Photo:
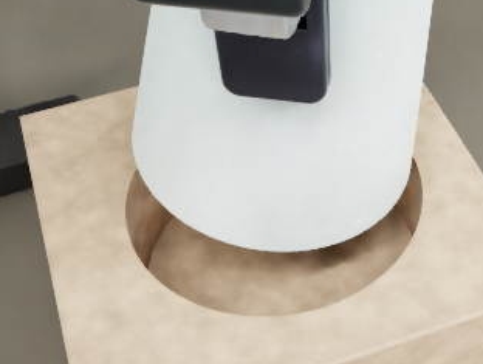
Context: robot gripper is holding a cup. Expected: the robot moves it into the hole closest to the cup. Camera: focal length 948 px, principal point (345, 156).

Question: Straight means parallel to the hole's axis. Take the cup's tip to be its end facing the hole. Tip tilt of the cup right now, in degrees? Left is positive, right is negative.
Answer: +9.8°
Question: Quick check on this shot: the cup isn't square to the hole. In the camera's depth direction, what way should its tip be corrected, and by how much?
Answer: Toward the camera, 2.6°
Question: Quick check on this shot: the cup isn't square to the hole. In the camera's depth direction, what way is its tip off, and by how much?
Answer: Away from the camera, 2.6°
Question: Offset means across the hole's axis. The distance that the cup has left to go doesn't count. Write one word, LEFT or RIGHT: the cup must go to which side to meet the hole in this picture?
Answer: LEFT
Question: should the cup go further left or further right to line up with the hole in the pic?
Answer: further left
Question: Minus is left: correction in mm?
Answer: -1.6 mm
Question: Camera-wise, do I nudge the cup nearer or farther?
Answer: nearer
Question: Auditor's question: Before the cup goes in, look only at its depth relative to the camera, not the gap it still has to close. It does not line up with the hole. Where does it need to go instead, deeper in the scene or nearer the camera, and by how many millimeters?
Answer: Nearer the camera, 12.8 mm
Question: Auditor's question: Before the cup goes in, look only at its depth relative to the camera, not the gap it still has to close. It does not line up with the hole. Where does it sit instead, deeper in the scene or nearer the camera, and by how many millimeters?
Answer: Deeper in the scene, 12.8 mm
